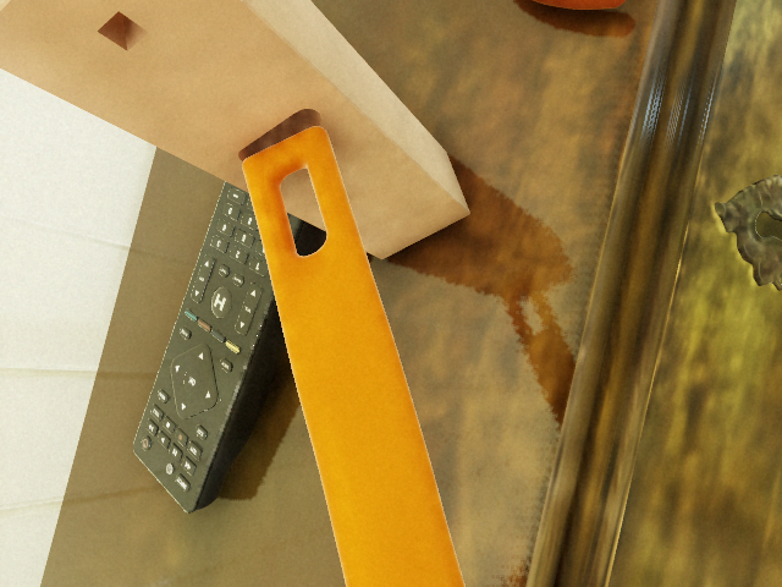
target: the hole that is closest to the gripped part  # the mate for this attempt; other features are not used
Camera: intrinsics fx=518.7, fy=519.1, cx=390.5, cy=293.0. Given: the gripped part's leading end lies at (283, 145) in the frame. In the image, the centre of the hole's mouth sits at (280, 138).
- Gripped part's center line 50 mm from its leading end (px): (336, 332)
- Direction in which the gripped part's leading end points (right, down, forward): [-0.30, -0.87, 0.38]
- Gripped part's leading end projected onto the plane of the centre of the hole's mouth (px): (280, 136)
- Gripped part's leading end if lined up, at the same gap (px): (282, 147)

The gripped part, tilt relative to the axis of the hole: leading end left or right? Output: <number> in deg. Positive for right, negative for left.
-1.1

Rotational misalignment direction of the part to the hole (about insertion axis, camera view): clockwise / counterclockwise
clockwise

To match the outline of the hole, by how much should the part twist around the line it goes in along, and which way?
Anticlockwise, 12.6°.

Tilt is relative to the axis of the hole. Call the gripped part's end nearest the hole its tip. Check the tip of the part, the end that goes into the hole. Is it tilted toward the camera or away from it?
Away from it
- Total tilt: 2.7°
